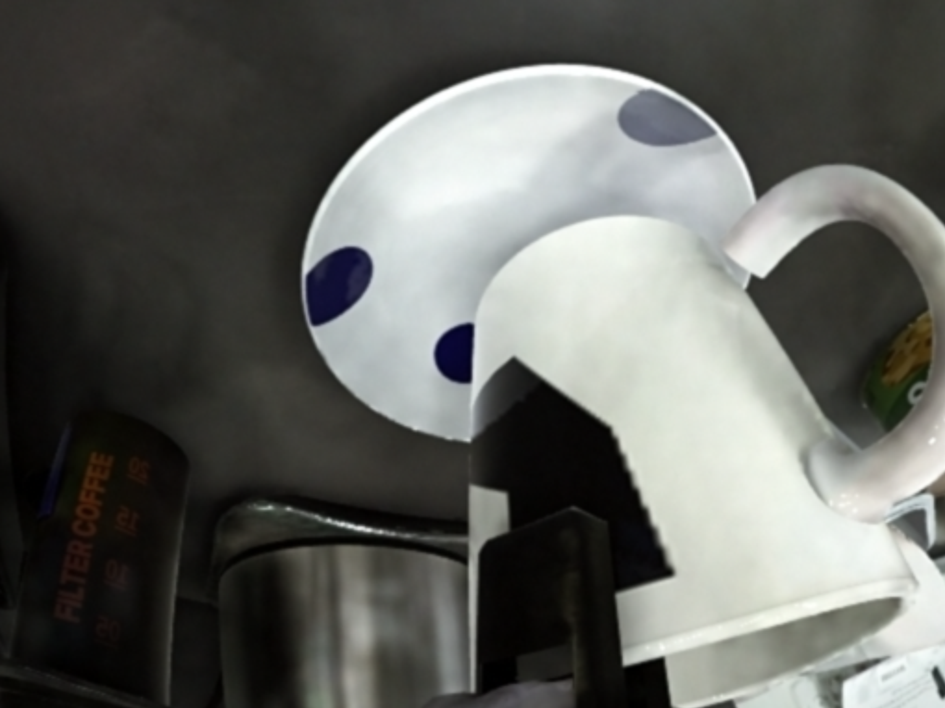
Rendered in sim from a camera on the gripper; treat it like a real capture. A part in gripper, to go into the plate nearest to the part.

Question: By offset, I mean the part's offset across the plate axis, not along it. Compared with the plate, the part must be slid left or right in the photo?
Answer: Left
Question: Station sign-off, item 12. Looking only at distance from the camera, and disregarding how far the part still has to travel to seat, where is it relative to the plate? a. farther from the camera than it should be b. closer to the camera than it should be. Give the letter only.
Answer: a
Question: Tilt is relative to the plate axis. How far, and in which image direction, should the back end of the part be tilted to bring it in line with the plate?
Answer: 6° to the right
